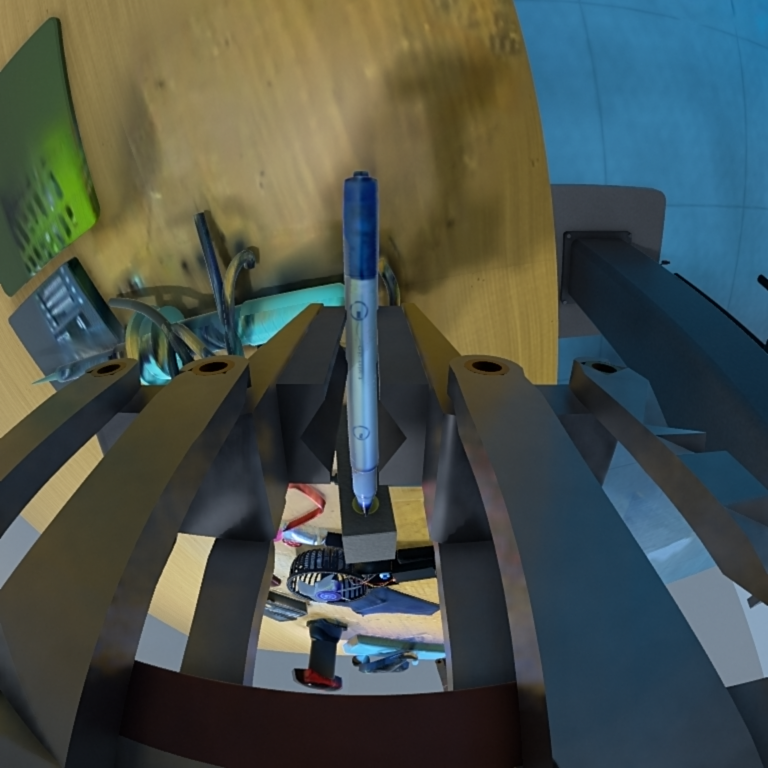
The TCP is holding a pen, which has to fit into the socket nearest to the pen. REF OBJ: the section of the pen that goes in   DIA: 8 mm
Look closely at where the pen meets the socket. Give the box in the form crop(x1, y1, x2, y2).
crop(310, 440, 430, 560)
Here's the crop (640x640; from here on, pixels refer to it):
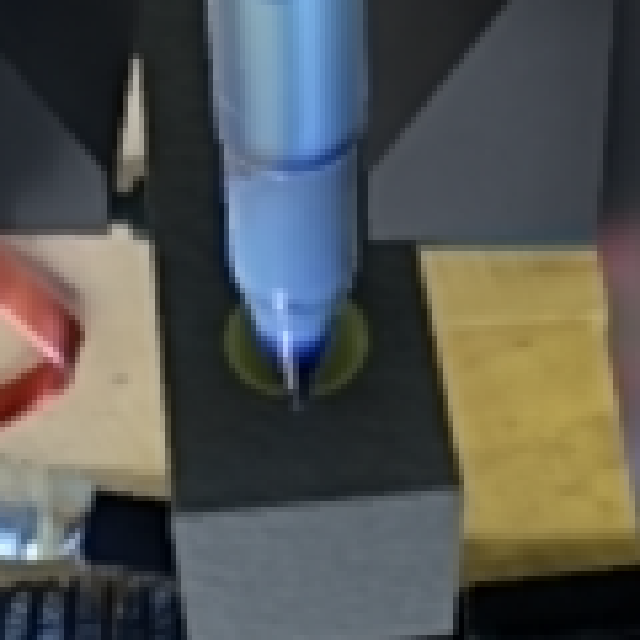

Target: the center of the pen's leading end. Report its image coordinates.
(299, 407)

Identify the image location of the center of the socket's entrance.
(296, 338)

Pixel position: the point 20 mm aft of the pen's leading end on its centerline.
(293, 216)

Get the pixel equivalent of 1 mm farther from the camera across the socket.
10.3

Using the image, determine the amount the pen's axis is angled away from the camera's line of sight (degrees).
43

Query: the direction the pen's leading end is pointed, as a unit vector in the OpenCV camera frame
[-0.01, 0.89, 0.46]

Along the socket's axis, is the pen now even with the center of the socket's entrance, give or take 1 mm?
Yes

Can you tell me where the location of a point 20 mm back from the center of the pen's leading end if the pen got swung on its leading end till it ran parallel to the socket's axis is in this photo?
(294, 254)

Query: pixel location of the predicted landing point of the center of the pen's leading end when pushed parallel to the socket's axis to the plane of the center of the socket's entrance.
(299, 408)

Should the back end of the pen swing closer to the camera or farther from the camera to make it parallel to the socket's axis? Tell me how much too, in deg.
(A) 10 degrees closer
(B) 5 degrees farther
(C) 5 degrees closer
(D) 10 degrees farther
A

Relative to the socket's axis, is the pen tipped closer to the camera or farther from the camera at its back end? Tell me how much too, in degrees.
10 degrees farther

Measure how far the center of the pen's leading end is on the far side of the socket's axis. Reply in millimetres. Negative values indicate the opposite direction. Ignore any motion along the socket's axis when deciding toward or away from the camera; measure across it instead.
-7

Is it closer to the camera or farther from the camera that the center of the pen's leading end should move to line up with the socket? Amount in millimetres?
7 mm farther
